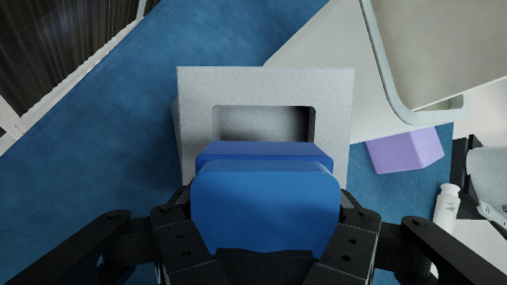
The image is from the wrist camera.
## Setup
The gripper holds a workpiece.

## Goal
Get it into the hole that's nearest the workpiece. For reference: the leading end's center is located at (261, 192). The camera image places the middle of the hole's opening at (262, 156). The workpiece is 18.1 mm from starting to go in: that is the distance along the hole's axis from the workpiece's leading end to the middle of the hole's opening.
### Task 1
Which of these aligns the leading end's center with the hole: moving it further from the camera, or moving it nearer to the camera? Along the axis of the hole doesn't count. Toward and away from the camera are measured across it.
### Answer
Nearer
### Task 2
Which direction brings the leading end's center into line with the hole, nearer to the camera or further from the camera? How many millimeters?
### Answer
19 mm nearer
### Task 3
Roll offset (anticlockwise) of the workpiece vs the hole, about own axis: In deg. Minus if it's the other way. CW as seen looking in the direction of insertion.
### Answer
-0.1
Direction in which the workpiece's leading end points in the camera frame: [0.01, -0.19, 0.98]
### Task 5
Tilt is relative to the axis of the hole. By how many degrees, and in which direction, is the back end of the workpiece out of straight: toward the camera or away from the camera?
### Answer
1.6°, toward the camera
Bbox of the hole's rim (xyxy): [211, 104, 316, 204]
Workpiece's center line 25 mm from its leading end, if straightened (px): (259, 211)
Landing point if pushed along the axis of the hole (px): (262, 182)
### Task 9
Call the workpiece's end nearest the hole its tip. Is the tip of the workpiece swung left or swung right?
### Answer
It's swung left.
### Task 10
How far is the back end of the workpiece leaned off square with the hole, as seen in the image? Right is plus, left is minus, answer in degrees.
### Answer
3.3°
